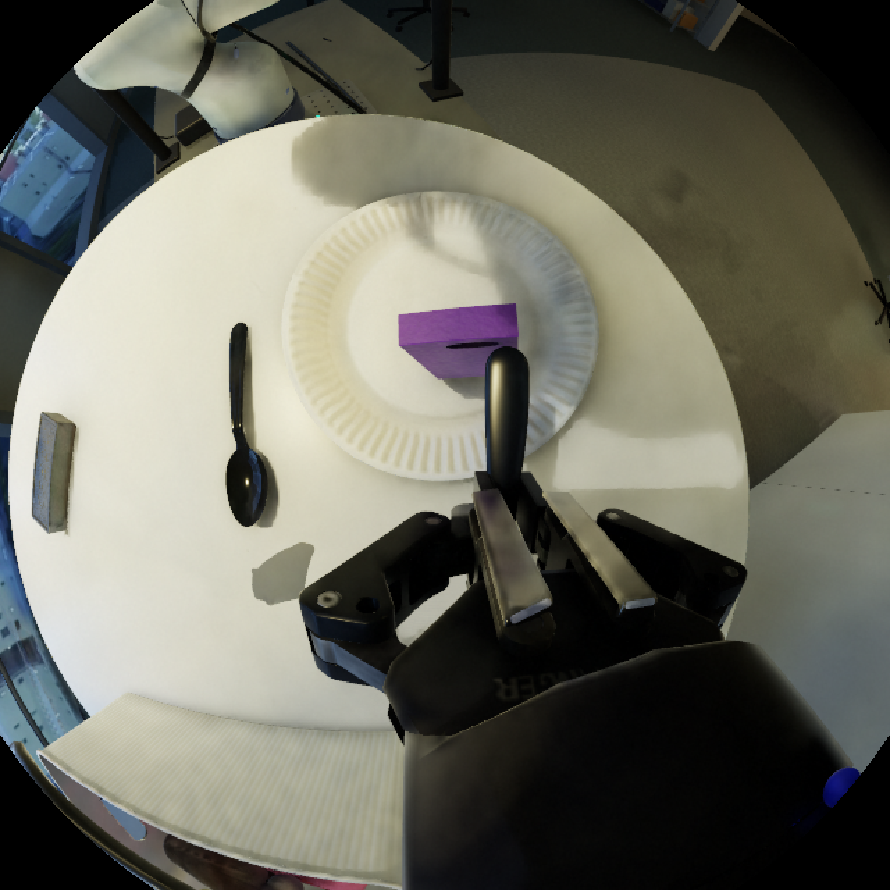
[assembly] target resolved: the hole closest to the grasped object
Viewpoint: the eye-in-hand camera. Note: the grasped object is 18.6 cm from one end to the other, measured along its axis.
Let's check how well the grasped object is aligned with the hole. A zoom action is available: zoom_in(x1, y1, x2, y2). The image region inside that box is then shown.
zoom_in(400, 300, 620, 520)
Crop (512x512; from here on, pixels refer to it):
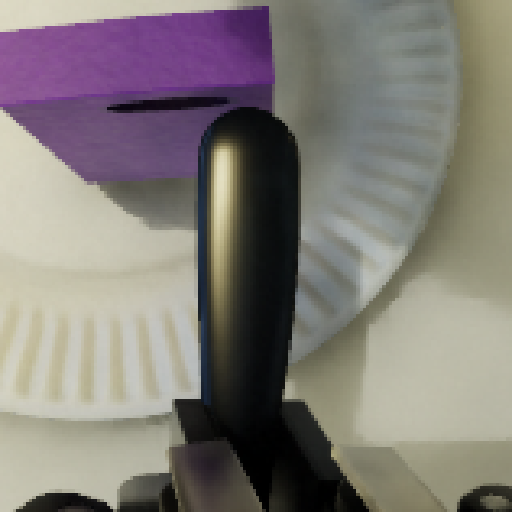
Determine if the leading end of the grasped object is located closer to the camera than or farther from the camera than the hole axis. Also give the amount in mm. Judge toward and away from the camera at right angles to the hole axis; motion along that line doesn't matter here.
Hard to tell from this view: probably between 10.0 mm closer and 0.0 mm. A closer look or another angle would help.
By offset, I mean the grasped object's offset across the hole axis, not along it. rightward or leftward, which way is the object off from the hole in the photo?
rightward
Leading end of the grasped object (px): (247, 107)
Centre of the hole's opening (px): (168, 104)
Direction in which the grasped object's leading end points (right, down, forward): [0.03, -1.00, -0.01]
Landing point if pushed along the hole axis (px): (247, 95)
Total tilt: 4 degrees
